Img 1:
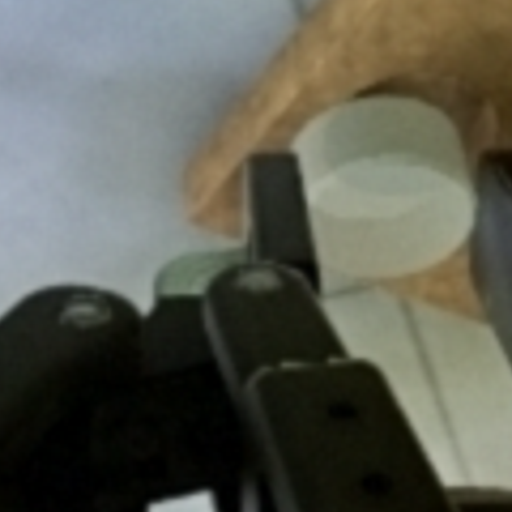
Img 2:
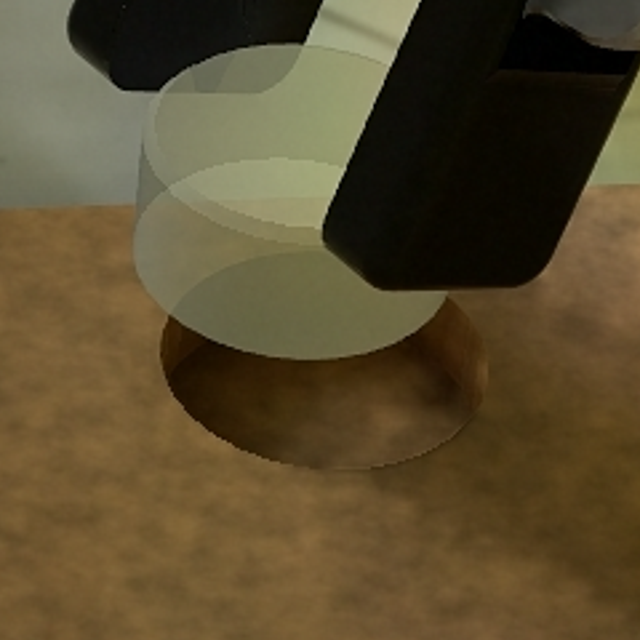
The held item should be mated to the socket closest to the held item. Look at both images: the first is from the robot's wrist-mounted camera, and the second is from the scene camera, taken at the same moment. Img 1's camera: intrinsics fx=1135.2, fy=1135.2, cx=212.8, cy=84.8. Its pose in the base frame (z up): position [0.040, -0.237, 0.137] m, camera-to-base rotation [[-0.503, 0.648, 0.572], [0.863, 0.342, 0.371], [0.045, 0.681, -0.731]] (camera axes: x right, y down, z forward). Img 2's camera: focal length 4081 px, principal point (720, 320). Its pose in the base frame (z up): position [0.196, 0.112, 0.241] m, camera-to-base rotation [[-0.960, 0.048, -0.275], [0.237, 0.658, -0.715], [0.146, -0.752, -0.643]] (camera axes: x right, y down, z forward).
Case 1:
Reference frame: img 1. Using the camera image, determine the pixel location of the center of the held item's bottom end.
(374, 160)
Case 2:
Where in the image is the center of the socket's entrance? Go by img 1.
(409, 138)
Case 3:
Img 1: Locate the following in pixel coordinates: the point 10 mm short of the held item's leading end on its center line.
(383, 209)
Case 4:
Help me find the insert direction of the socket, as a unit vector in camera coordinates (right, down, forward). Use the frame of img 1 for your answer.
[-0.04, -0.68, 0.73]
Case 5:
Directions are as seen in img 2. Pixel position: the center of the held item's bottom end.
(293, 256)
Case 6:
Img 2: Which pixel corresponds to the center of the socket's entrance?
(325, 357)
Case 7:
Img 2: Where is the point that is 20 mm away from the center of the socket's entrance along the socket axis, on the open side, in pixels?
(346, 173)
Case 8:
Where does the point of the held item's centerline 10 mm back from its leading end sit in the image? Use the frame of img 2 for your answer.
(303, 162)
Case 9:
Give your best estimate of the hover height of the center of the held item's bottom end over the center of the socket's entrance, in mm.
6
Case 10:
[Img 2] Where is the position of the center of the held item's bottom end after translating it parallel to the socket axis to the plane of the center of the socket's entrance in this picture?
(287, 308)
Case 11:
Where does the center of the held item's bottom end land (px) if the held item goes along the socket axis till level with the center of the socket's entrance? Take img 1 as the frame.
(368, 133)
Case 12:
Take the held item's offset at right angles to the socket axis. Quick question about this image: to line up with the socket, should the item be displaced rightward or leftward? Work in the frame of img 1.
It should be displaced rightward.
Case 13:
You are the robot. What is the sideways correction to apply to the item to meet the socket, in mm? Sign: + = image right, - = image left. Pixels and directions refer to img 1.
+6 mm
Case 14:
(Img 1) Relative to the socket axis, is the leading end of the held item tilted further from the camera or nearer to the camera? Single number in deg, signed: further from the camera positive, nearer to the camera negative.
1
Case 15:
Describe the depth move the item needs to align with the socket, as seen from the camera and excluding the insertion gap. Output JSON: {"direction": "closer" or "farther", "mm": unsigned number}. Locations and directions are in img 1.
{"direction": "farther", "mm": 3}
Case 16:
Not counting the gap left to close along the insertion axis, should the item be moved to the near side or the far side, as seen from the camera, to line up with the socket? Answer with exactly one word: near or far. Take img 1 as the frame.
far
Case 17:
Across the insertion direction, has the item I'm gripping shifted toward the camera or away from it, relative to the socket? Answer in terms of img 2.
It has shifted away from the camera.
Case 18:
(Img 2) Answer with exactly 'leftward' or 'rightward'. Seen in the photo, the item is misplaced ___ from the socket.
leftward
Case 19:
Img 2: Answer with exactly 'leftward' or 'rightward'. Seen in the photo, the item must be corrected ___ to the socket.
rightward
